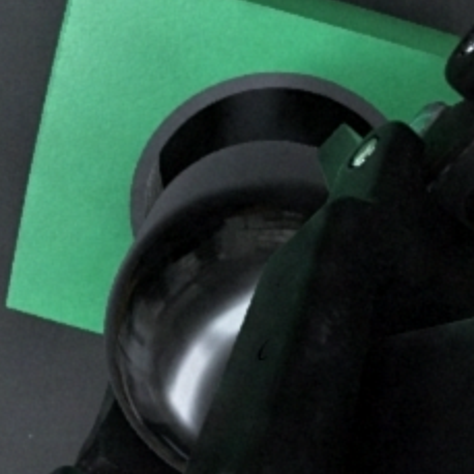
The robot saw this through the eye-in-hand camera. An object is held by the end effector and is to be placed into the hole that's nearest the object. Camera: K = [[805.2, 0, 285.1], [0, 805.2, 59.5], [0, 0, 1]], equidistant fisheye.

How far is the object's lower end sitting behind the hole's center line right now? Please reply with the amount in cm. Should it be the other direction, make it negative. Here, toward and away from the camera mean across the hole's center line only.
0.79

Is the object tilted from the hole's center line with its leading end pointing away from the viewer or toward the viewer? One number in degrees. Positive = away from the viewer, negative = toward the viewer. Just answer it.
10

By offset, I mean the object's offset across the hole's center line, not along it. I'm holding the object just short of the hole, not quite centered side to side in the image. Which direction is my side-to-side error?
Leftward.

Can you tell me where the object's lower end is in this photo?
x=271, y=273

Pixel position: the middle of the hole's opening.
x=275, y=214

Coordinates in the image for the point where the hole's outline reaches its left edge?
x=145, y=223

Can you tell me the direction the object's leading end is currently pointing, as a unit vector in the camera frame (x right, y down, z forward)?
[-0.02, -0.05, 1.00]

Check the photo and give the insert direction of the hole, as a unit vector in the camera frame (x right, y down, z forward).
[-0.05, -0.22, 0.97]

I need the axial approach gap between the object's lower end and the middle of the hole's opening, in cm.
1.09 cm

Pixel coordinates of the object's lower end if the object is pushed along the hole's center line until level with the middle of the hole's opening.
x=269, y=249

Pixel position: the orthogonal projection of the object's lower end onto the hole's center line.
x=277, y=236
